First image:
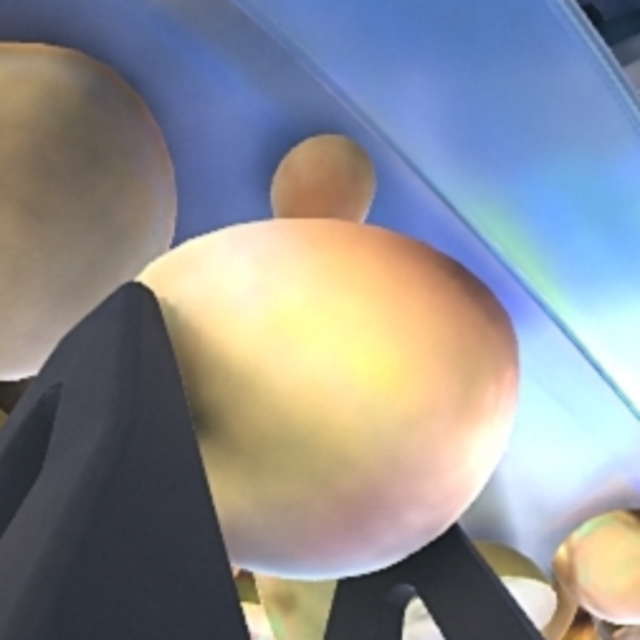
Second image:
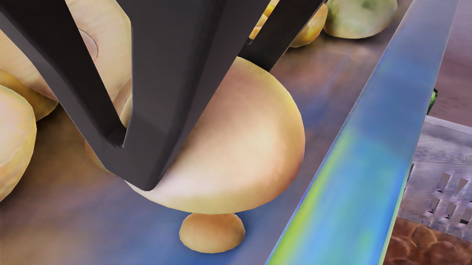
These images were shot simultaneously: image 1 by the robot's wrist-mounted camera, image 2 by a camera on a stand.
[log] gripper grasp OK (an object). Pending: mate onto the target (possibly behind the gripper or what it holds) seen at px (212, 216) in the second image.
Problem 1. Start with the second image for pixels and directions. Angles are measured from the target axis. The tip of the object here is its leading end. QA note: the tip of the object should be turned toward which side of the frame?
Right

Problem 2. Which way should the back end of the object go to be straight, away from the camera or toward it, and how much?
Away from the camera, 2 degrees.

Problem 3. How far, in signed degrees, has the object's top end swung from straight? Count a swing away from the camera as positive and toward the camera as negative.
-2°

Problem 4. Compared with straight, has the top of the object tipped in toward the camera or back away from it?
It has tipped 2 degrees in toward the camera.
